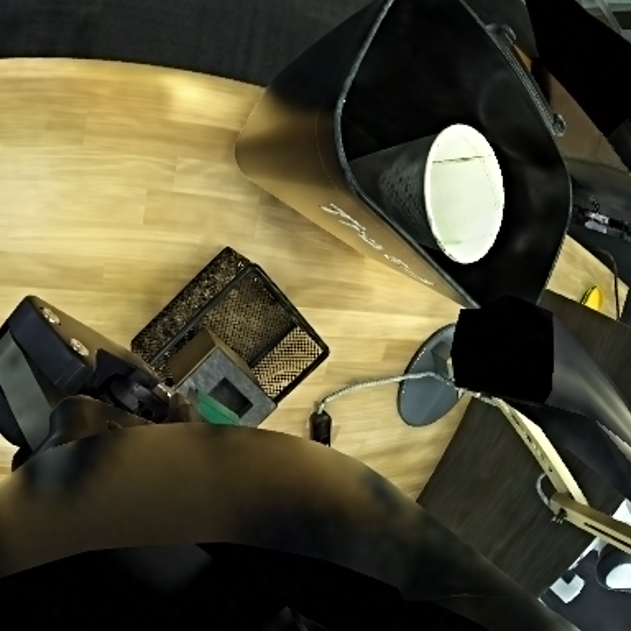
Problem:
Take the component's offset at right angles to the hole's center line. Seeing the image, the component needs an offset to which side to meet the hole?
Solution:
The right
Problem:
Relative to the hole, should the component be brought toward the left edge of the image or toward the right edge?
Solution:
It should be brought toward the right edge.
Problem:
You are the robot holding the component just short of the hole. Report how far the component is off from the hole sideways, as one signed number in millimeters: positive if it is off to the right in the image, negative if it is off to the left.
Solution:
-14.1 mm
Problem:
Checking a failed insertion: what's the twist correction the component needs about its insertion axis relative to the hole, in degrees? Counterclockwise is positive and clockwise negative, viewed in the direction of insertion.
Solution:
-10°
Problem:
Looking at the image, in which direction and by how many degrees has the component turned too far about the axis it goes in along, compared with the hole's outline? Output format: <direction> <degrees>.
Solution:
counterclockwise 10
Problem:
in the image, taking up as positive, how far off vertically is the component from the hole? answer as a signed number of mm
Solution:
+2.6 mm
